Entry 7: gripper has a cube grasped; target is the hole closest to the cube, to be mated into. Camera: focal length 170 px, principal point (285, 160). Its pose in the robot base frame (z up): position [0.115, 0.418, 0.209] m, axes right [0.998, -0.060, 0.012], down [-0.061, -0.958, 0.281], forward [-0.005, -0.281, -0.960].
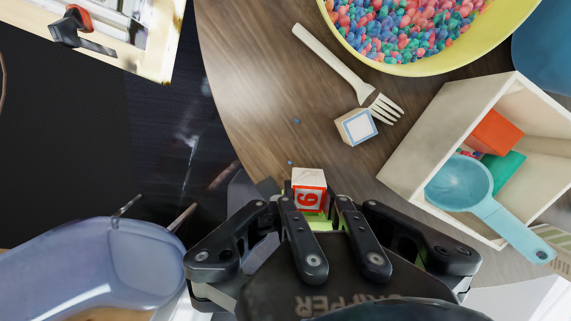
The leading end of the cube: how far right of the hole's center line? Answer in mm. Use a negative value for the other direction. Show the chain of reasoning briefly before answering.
Leading end at (305, 201), hole at (304, 203)
Gap along the axis ≈ 2.3 mm
Pushed straight in, it lands at (304, 203)
Its miss has a component of 0.1 px left
Scale that way ≈ 1.01 px/mm
Offset = 0.1 / 1.01 = 0.1 mm
So: -0.1
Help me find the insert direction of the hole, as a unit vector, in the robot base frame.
[-0.08, -0.98, -0.20]
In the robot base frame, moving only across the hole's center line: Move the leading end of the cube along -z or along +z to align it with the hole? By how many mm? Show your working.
Move right ≈ 0.1 mm, along [0.98, -0.12, 0.17]
Move farther from the camera ≈ -0.7 mm, along [0.19, 0.18, -0.96]
z: 0.1 × 0.17 + -0.7 × -0.96 = 0.7 mm
So: 0.7 mm +z
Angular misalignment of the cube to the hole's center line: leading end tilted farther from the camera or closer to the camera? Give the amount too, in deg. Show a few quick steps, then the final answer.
Leading end at (305, 201)
30 mm back along its center line: (308, 176)
If it were straight, that would be at (307, 176)
The difference has a component of 0.1 px farther from the camera
At about 0.59 px/mm, that's 0.1 / 0.59 = 0.2 mm
Its back end leans asin(0.2 / 30) = 0° that way
So: 0 degrees
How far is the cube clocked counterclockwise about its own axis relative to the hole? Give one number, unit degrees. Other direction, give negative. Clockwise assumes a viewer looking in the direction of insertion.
-4
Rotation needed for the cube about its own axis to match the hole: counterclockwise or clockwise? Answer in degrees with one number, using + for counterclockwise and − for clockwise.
4
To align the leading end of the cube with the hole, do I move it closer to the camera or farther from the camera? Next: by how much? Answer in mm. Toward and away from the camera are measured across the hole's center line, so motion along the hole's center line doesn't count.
0.7 mm closer
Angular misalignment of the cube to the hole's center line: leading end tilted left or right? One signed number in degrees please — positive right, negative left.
-1
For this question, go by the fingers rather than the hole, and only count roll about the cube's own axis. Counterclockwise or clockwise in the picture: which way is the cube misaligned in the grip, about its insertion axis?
clockwise
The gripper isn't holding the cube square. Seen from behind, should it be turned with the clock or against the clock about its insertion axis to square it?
It should be turned against the clock.
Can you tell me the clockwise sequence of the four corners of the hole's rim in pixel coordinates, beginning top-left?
(288, 193), (317, 194), (323, 215), (289, 215)
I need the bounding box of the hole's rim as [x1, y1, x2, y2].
[288, 193, 323, 215]
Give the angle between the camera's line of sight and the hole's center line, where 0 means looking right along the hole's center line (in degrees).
49
